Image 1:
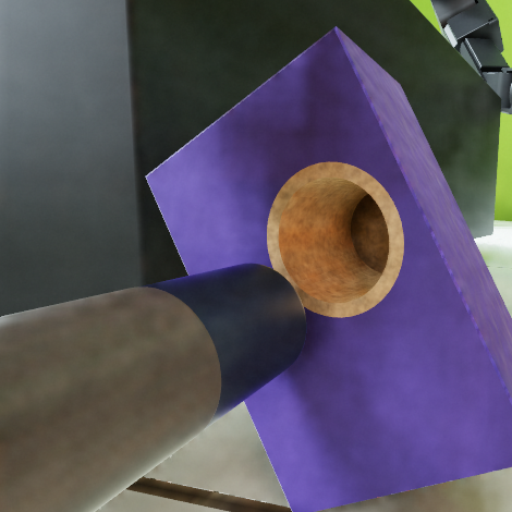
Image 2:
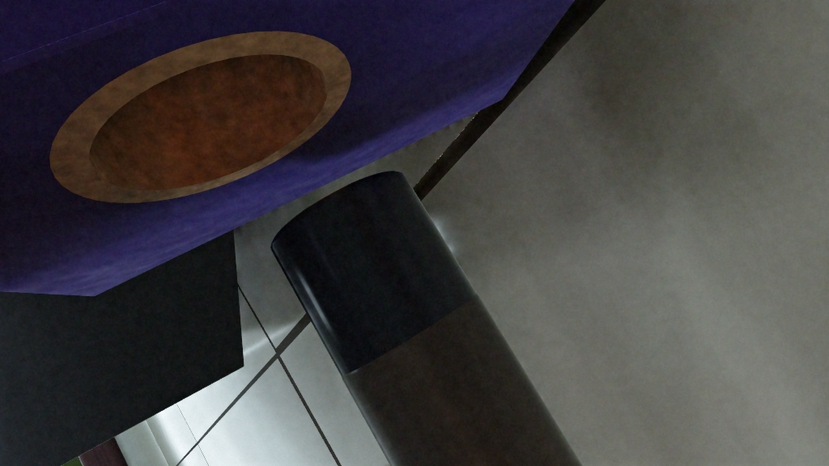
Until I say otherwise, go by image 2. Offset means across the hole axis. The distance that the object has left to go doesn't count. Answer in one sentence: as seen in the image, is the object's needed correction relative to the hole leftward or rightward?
Its needed correction is leftward.
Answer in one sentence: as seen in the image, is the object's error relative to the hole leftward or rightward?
Its error is rightward.
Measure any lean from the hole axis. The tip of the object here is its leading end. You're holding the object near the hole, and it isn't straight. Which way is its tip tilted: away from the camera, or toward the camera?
away
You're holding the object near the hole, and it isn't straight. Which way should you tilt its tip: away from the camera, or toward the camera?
toward
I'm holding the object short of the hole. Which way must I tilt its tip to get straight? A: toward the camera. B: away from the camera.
A
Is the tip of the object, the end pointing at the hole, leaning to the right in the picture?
No
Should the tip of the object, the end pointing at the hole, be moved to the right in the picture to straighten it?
Yes
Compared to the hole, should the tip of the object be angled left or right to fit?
Right.
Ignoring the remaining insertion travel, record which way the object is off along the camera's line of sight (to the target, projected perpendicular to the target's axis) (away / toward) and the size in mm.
Away, 16.5 mm
